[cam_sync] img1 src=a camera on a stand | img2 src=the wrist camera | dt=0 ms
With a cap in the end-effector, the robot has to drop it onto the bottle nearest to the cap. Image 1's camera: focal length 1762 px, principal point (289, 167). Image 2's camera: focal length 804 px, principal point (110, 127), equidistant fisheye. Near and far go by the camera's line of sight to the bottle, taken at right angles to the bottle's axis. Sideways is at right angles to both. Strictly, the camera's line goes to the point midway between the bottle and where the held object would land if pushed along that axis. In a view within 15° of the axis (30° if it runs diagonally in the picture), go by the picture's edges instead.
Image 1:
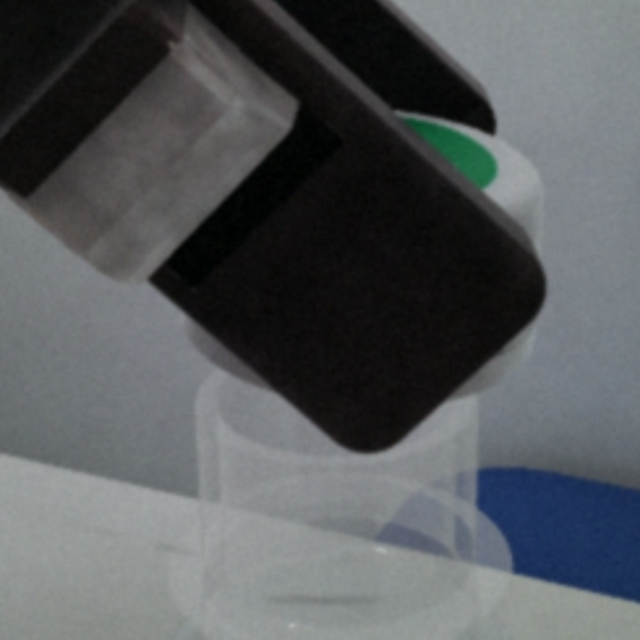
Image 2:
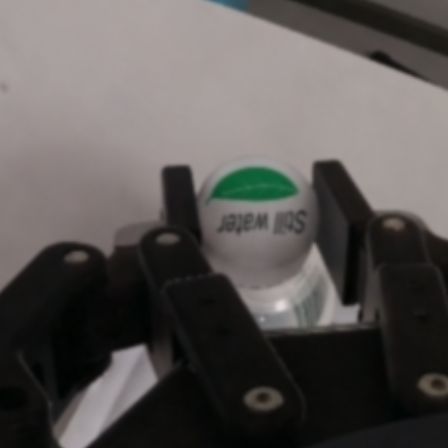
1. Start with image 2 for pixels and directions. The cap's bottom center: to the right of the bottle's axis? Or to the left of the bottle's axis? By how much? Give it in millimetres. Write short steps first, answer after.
Bottom at (251, 232), bottle at (273, 243)
Gap along the axis ≈ 4.2 mm
Pushed straight on, it lands at (250, 236)
Its miss has a component of 23.9 px to the left
Scale that way ≈ 3.68 px/mm
Offset = 23.9 / 3.68 = 6.5 mm
Answer: Left, 6.5 mm

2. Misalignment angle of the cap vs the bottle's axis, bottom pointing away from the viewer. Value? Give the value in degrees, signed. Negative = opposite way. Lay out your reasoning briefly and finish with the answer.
If it were straight, the cap would be seen about 17° from end-on
It's seen about 22° from end-on
Its upper end leans 22 - 17 = 5° away from the viewer, so its bottom points toward the viewer
Answer: -5
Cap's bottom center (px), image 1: (356, 324)
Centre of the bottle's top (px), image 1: (336, 395)
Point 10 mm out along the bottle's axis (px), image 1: (334, 293)
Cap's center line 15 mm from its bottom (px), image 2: (258, 210)
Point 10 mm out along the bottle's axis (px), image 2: (278, 232)
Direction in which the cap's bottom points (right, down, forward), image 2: [0.06, 0.48, 0.88]
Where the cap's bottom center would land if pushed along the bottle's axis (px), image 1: (357, 364)

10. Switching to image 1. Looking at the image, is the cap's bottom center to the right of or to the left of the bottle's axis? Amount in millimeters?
Right, 2.0 mm

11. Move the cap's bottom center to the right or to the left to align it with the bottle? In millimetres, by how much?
Left, 2.0 mm

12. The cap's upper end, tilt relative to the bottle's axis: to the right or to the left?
Right

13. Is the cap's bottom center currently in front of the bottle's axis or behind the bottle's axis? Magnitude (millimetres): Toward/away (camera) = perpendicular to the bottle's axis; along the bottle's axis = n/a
Behind, 6.2 mm
